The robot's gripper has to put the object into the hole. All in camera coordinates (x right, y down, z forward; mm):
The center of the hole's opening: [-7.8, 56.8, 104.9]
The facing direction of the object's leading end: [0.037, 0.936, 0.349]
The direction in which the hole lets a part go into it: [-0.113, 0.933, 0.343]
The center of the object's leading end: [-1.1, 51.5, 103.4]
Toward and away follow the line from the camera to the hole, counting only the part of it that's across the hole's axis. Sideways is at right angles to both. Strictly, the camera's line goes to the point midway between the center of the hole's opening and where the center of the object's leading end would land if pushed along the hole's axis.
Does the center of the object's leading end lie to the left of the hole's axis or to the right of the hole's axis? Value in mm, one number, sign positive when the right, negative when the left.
6.0
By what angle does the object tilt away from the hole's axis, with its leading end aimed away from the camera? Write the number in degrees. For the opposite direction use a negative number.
1
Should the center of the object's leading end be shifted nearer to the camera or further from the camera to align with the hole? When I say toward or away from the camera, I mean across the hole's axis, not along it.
nearer
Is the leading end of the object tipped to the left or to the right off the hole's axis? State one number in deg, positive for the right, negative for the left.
9
